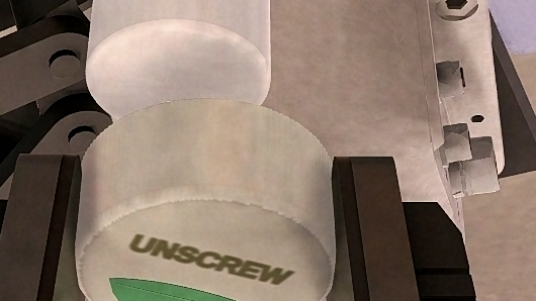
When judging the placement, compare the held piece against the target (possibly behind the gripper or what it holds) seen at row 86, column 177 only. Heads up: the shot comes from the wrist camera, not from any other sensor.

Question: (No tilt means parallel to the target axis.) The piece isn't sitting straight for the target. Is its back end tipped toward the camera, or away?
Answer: Toward
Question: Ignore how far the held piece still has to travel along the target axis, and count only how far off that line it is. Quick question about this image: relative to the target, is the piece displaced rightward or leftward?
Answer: It's displaced rightward.
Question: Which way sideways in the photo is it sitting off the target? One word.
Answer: right
